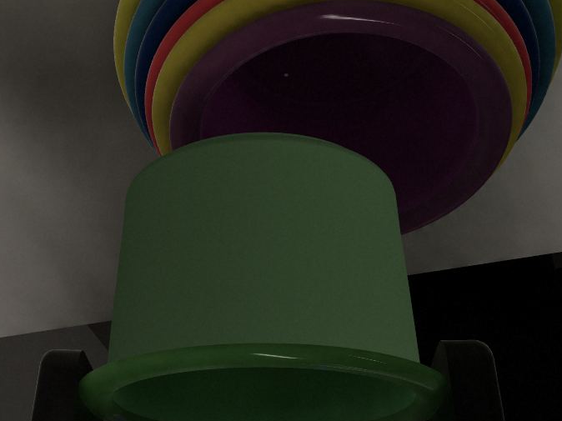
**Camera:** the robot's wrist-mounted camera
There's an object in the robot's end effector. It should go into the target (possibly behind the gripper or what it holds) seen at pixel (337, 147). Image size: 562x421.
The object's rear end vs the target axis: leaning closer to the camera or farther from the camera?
farther

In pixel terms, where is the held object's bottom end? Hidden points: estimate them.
[259, 192]

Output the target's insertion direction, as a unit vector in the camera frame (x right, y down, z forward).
[0.05, -0.75, 0.66]

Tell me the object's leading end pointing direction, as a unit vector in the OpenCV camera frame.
[0.02, -0.89, 0.46]

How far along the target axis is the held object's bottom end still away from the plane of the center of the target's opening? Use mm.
10.0 mm

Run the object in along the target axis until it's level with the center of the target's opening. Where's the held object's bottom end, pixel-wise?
[259, 149]

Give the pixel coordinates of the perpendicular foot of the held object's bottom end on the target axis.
[340, 189]
